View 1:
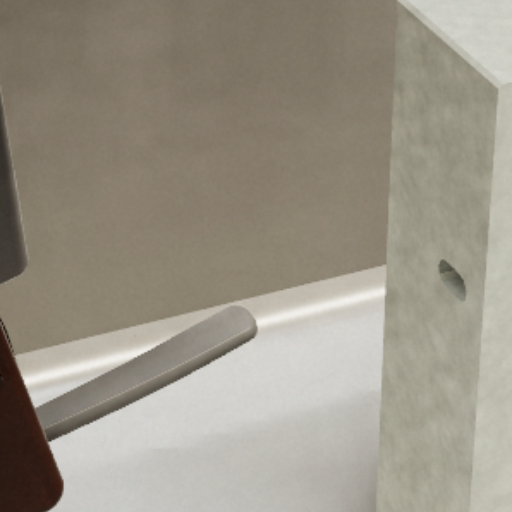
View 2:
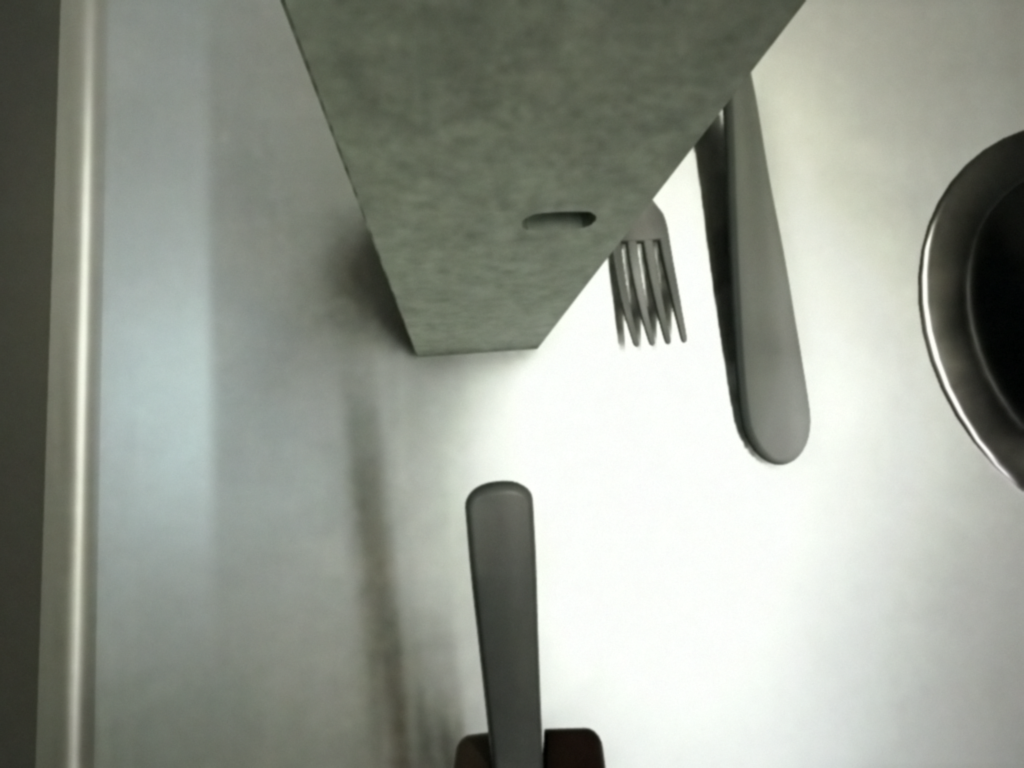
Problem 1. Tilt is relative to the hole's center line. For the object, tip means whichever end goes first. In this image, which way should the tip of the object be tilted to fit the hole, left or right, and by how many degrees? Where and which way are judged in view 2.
Left, 2.7 degrees
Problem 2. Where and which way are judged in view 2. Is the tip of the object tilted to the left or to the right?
The tip is tilted to the right.
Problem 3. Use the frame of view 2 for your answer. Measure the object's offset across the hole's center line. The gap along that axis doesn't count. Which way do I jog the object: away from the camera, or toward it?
toward
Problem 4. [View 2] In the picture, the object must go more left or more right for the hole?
More right
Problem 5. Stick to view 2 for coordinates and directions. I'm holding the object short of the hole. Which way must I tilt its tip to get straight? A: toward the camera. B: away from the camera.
B
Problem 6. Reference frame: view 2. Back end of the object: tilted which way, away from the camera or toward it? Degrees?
Away from the camera, 17.4°
